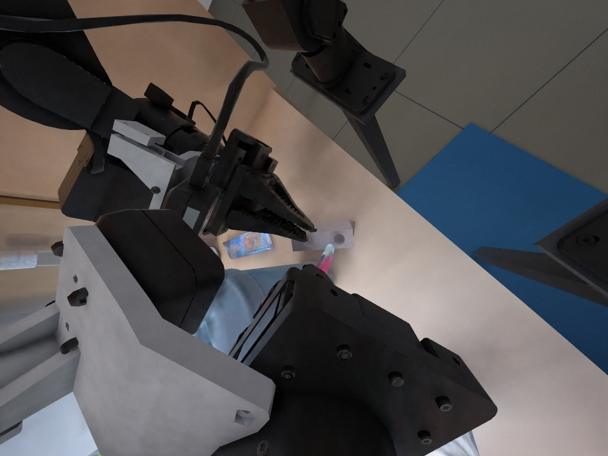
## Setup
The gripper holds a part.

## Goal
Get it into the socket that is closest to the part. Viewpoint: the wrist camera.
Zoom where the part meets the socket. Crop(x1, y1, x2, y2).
crop(250, 180, 350, 280)
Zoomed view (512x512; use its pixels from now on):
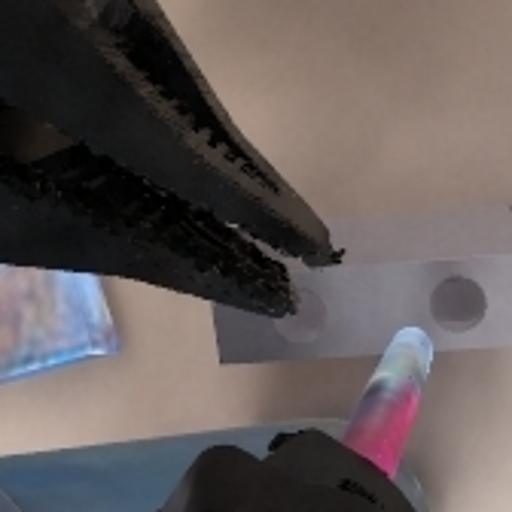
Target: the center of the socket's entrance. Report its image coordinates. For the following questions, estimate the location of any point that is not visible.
[458, 304]
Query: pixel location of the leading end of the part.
[417, 335]
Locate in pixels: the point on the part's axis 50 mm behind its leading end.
[386, 410]
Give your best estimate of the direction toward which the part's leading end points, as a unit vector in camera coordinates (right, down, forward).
[0.26, -0.21, 0.94]
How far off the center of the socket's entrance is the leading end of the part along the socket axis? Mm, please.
4.9 mm
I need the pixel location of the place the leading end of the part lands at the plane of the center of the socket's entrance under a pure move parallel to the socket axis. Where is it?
[417, 327]
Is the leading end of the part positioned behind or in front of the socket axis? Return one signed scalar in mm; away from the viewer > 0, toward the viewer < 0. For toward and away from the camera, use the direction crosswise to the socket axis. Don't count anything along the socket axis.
4.9
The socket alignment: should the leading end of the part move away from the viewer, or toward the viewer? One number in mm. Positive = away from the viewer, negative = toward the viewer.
-4.9
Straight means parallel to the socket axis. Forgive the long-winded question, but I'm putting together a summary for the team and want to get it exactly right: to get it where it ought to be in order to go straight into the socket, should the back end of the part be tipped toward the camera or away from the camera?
Away
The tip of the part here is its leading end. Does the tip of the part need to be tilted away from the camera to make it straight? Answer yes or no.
no
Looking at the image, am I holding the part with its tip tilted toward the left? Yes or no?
No
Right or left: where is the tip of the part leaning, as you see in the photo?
right
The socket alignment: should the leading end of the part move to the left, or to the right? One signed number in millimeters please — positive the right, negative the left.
11.0
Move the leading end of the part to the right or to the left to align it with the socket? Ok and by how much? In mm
right, 11.0 mm
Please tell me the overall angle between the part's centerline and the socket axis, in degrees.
11°
